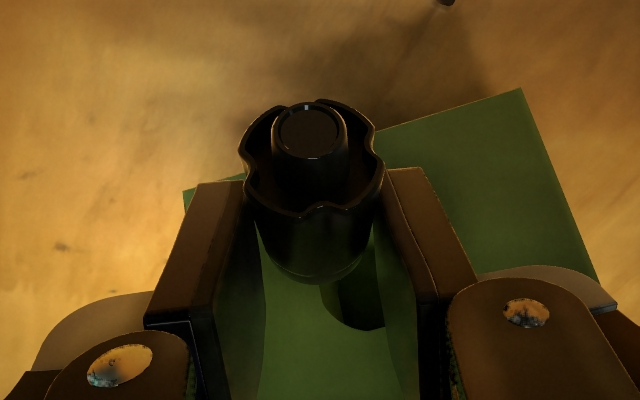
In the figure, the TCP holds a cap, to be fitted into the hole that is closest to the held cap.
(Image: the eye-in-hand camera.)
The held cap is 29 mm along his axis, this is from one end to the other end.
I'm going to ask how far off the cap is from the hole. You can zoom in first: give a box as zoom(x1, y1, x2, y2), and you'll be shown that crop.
zoom(180, 70, 510, 400)
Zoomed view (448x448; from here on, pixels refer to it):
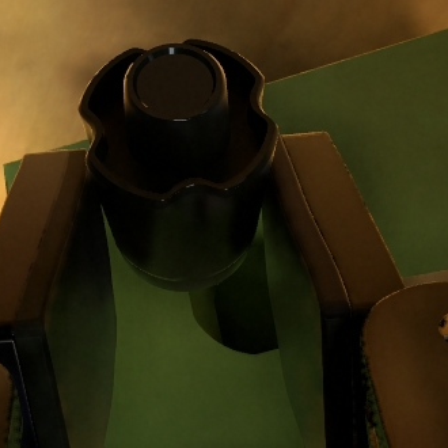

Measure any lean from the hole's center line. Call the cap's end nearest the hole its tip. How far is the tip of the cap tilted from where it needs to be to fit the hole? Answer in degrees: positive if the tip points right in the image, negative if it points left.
-13°

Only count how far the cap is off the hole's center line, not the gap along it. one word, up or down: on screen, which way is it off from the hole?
up

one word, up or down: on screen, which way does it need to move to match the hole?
down

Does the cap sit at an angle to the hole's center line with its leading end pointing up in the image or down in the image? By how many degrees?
Down, 8°
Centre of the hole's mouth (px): (262, 272)
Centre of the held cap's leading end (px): (184, 230)
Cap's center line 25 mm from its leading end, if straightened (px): (112, 140)
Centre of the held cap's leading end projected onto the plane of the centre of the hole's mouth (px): (211, 264)
